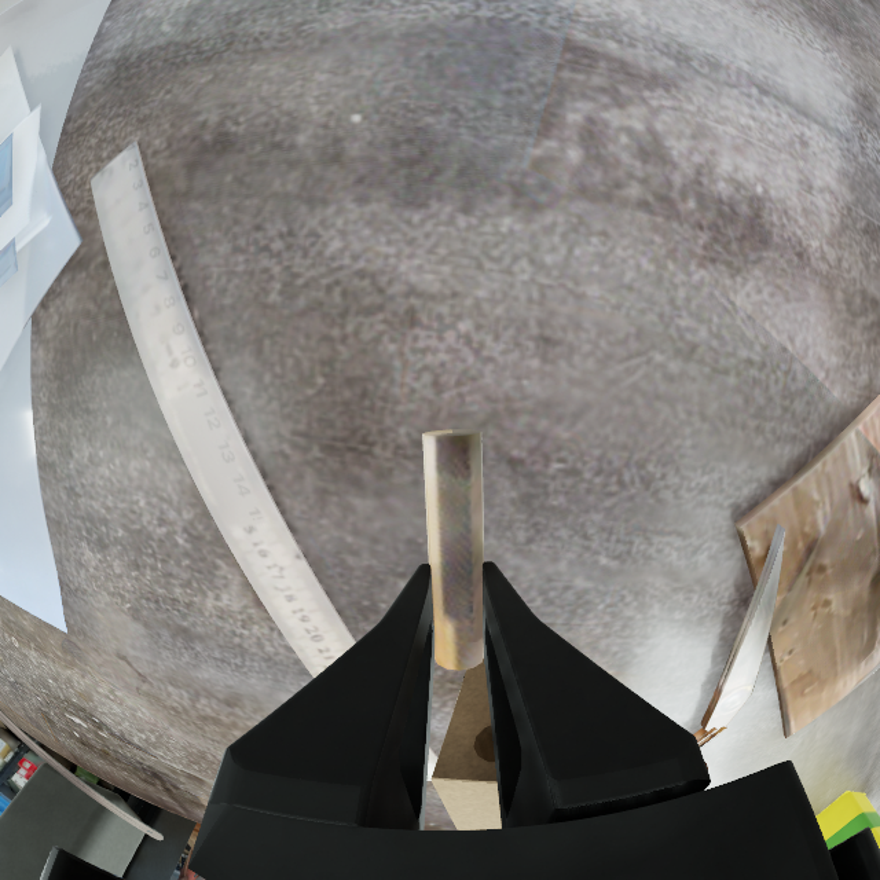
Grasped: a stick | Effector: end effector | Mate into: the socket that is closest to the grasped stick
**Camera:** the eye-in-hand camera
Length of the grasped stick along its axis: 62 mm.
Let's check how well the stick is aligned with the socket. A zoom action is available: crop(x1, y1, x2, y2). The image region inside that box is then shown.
crop(260, 380, 650, 770)
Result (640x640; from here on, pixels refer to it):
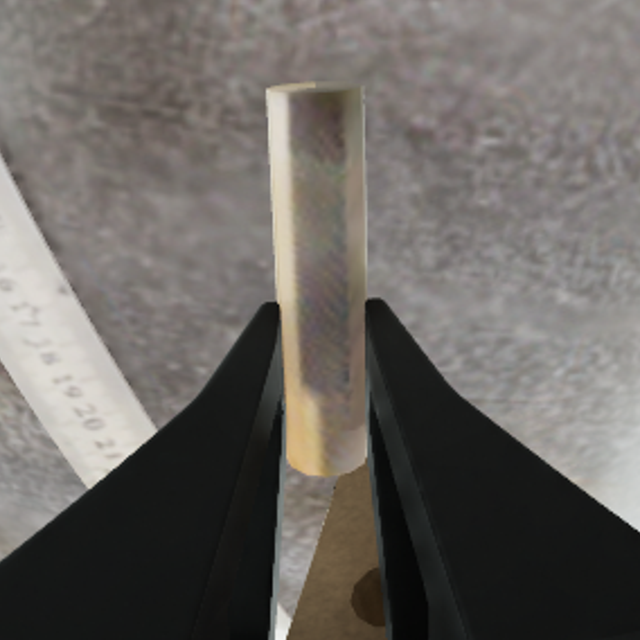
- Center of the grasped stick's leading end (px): [327, 453]
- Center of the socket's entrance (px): [394, 593]
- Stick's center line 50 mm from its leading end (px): [316, 168]
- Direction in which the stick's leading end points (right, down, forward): [0.05, 0.99, 0.13]
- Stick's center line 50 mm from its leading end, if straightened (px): [250, 187]
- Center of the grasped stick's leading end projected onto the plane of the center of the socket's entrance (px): [362, 567]
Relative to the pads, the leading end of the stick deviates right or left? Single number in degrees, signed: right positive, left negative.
0
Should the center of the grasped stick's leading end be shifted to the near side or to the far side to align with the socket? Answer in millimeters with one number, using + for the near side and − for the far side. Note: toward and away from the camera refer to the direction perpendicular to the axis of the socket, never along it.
8.8
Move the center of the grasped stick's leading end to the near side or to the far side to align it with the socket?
Near side
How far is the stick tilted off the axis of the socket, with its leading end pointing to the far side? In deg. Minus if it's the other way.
-5
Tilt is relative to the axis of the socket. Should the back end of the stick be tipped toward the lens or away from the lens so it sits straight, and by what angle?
Toward the lens, 5°
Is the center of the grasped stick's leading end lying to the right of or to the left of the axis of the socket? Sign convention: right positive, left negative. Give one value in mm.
-4.5
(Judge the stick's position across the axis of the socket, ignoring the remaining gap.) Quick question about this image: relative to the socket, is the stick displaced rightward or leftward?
It's displaced leftward.
